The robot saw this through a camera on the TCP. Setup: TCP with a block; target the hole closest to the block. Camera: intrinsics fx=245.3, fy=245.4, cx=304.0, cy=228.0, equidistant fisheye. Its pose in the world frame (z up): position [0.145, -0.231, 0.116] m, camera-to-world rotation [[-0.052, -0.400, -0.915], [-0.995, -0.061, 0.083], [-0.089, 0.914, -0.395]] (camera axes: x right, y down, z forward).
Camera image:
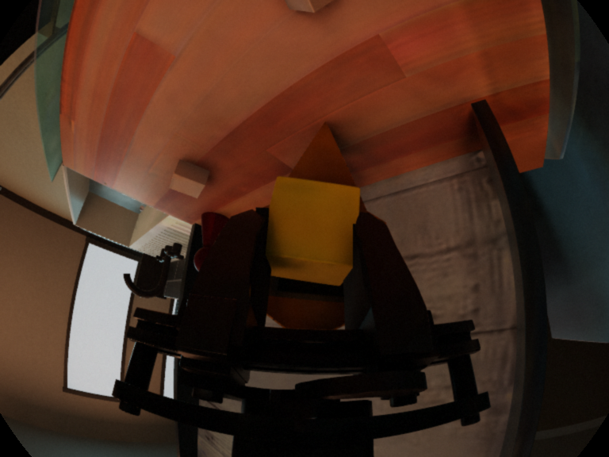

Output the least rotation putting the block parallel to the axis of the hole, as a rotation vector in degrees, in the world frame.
[0, -1, 4]
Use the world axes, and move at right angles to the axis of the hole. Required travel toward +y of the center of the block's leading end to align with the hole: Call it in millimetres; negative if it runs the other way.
-2.0
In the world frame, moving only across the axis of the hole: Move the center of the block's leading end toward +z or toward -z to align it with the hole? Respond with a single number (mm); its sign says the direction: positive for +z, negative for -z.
2.0
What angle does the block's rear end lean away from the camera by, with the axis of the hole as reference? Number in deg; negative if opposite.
0
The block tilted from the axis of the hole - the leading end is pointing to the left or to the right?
Left
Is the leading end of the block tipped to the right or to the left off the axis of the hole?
Left
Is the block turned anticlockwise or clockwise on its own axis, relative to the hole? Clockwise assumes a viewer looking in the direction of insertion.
Clockwise
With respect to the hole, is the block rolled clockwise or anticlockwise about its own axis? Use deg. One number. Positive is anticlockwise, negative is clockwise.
-3
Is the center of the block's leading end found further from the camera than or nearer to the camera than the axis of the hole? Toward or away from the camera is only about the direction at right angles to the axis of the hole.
Further
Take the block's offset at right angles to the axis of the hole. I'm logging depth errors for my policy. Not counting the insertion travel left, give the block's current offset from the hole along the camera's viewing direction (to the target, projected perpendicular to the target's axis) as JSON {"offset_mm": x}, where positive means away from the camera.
{"offset_mm": 2.3}
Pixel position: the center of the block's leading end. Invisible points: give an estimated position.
(309, 248)
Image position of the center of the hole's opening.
(314, 255)
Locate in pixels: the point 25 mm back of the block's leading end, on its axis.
(312, 222)
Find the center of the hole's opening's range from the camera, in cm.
10.7 cm
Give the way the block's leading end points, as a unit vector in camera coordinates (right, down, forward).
[-0.02, 0.41, 0.91]
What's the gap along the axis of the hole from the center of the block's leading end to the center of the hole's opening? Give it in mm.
3.6 mm
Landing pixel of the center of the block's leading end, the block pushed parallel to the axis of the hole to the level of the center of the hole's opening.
(309, 250)
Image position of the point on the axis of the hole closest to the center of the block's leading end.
(313, 253)
